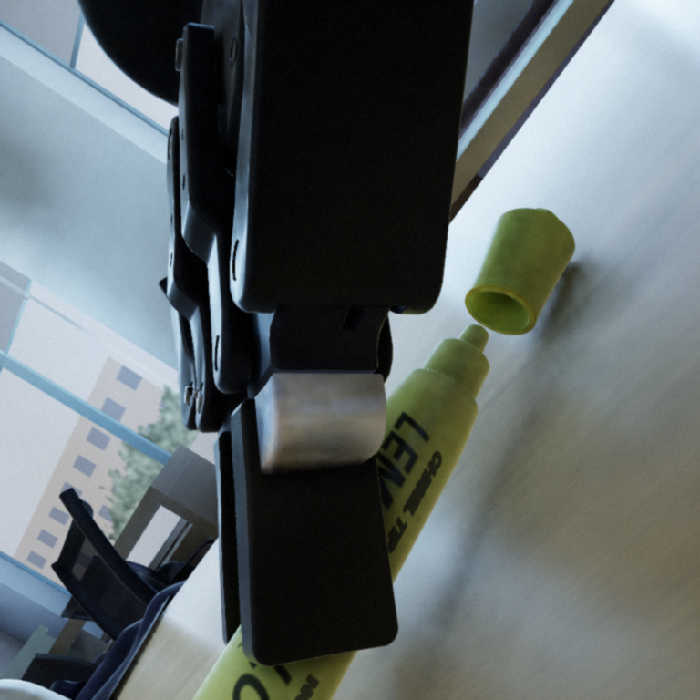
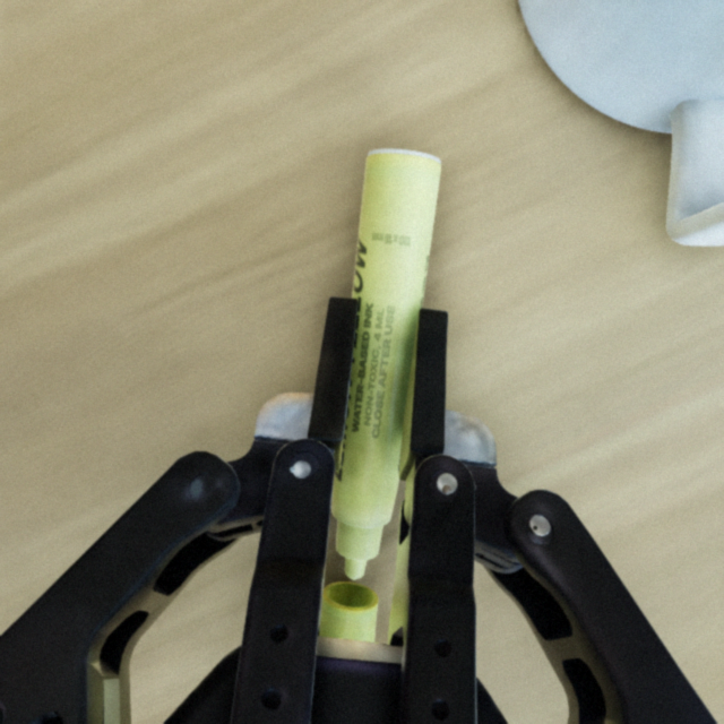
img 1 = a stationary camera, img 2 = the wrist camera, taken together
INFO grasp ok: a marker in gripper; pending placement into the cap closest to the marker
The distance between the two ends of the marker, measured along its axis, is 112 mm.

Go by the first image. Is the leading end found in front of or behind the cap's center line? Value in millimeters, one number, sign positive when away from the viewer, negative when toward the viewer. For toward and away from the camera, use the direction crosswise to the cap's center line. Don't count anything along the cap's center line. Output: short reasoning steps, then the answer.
The first image: leading end at (481, 325), cap at (499, 311)
The second image: leading end at (353, 580), cap at (350, 595)
Let g be the gap along the axis, d the offset away from the first image's camera, and s the offset to the right in the first image
s ≈ -2.1 mm
In the first image it looks 4.1 mm out along the axis: 0.82 g + 0.57 d + 0.01 s = 4.1
In the second image it looks 0.2 mm across the axis (right is positive): 0.94 d - 0.34 s = 0.2
Solving: g = 5.4 mm, d = -0.5 mm
Final answer: -0.5
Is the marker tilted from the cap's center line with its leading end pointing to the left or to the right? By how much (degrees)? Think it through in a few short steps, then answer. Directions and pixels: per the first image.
Leading end at (481, 325)
50 mm back along its center line: (360, 531)
If it were straight, that would be at (376, 543)
The difference has a component of 19.1 px to the left
At about 5.83 px/mm, that's 19.1 / 5.83 = 3.3 mm
Its rear end leans asin(3.3 / 50) = 4° that way, so its leading end points to the right
Final answer: 4° right
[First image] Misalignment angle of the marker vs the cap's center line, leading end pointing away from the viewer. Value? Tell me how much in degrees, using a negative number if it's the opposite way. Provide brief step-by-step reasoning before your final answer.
Leading end at (481, 325)
50 mm back along its center line: (360, 531)
If it were straight, that would be at (376, 543)
The difference has a component of 3.0 px toward the viewer
At about 1.31 px/mm, that's 3.0 / 1.31 = 2.3 mm
Its rear end leans asin(2.3 / 50) = 3° that way, so its leading end points away from the viewer
Final answer: +3
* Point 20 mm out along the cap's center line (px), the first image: (463, 387)
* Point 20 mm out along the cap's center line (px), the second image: (360, 525)
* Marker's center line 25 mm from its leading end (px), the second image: (363, 494)
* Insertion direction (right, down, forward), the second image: [-0.14, 0.99, 0.08]
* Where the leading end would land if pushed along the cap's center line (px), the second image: (350, 598)
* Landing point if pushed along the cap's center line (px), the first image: (490, 306)
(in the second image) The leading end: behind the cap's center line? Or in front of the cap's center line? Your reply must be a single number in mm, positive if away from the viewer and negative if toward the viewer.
-2.1
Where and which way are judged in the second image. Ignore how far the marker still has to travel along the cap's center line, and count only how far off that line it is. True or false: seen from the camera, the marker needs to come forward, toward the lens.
False
